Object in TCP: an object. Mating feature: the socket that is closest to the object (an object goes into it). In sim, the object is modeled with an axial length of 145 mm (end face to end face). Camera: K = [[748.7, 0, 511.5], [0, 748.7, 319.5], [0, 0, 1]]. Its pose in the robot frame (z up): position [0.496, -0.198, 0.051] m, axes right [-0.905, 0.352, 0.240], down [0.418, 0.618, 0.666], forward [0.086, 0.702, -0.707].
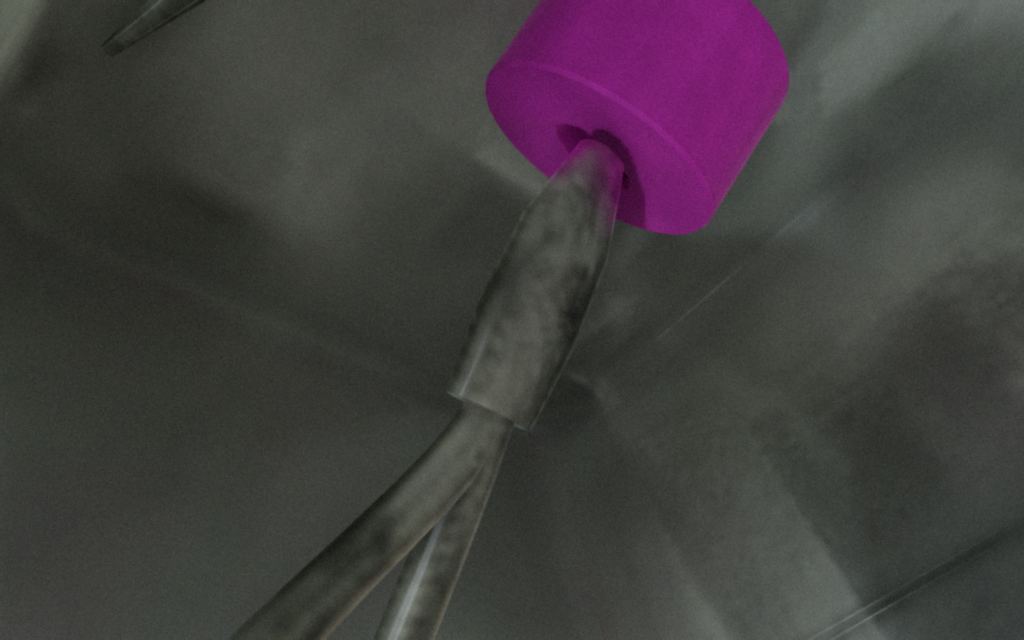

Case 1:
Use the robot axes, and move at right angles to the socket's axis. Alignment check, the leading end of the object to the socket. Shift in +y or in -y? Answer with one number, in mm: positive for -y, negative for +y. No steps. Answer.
-6.4
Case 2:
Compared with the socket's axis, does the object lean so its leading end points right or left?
Left
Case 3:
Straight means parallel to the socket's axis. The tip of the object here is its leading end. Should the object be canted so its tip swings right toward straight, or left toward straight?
Right
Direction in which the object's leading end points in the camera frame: [0.40, -0.90, 0.19]
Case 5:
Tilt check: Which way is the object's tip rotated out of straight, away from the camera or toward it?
The tip is rotated 3° away from the camera.
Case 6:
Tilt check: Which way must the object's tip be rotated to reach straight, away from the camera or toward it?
The tip must be rotated 3° toward the camera.
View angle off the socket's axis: 68°
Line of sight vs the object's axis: 65°
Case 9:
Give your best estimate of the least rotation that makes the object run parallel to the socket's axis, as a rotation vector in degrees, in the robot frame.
[1, 8, -4]
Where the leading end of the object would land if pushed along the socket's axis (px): x=614, y=136
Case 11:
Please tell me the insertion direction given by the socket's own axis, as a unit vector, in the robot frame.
[-0.82, -0.22, -0.52]
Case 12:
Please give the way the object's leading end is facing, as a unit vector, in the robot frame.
[-0.72, -0.28, -0.63]
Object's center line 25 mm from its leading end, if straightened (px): x=492, y=322
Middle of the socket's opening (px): x=593, y=158
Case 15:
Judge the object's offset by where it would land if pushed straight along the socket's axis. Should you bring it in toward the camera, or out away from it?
Out away from it
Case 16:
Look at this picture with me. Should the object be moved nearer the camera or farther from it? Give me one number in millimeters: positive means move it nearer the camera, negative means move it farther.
-9.6 mm
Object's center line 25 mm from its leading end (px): x=522, y=337
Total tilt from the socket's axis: 9°
